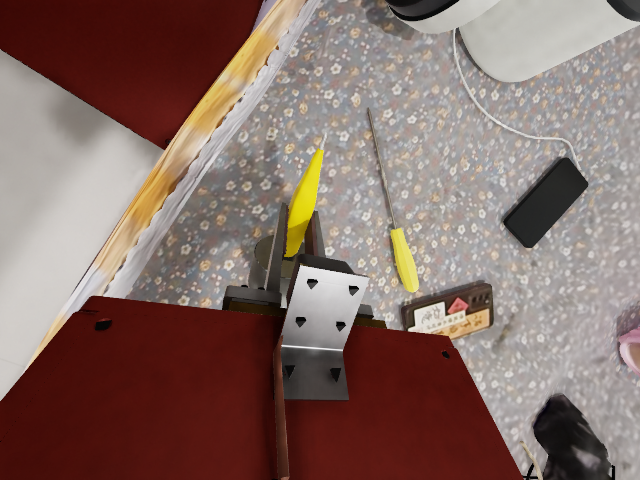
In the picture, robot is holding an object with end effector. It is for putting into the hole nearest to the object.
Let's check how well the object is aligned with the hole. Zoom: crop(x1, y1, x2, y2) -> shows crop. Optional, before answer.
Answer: crop(250, 180, 350, 280)
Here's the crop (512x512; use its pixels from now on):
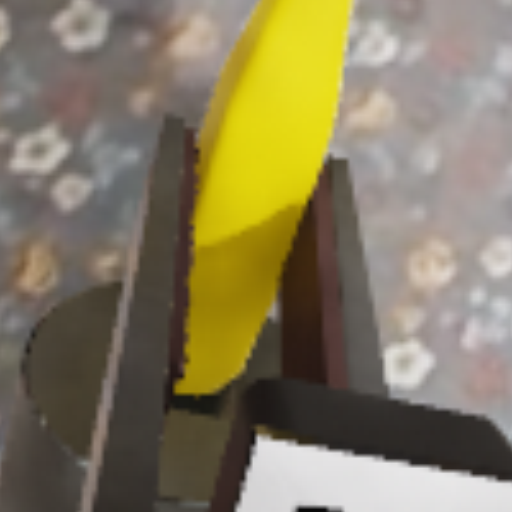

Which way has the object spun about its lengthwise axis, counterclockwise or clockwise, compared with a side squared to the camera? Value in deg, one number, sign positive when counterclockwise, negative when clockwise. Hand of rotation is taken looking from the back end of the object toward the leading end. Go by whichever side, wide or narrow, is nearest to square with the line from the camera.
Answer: 18

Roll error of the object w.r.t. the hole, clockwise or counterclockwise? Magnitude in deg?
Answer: counterclockwise, 10°

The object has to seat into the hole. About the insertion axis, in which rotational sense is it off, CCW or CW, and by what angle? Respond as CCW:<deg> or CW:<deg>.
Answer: CCW:10

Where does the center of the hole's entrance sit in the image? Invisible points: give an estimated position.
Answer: [185, 380]

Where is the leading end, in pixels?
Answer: [185, 375]

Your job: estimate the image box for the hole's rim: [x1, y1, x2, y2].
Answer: [128, 341, 238, 422]

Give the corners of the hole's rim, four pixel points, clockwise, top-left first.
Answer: [137, 341], [238, 363], [235, 422], [128, 399]

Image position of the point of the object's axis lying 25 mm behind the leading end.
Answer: [220, 272]

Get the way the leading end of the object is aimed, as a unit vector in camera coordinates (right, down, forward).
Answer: [-0.32, 0.75, 0.58]

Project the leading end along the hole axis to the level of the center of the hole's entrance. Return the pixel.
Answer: [184, 380]

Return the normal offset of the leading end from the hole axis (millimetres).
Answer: 0 mm
